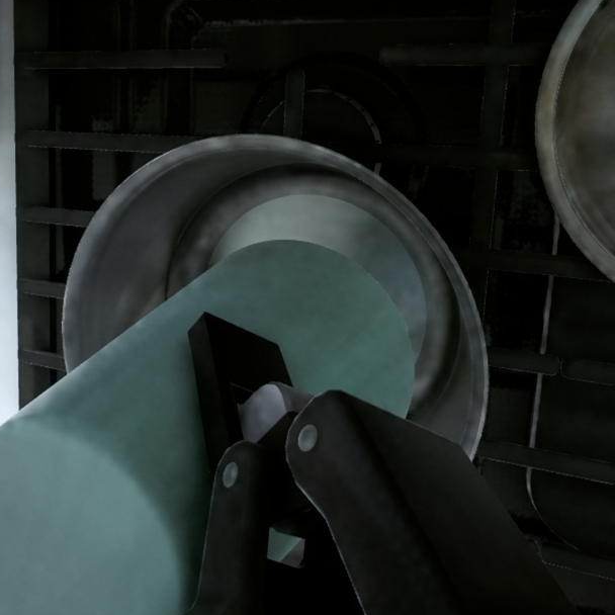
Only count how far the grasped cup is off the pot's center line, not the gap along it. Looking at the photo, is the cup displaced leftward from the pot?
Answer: No
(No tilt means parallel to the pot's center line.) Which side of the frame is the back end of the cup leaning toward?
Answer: Left
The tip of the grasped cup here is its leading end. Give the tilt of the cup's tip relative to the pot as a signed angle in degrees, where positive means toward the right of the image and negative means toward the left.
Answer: +1.8°
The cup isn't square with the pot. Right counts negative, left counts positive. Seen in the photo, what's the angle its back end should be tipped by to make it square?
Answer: -1.8°
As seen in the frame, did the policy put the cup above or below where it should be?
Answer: Above
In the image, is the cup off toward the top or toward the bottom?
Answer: Top
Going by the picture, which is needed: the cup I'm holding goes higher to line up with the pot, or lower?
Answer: lower
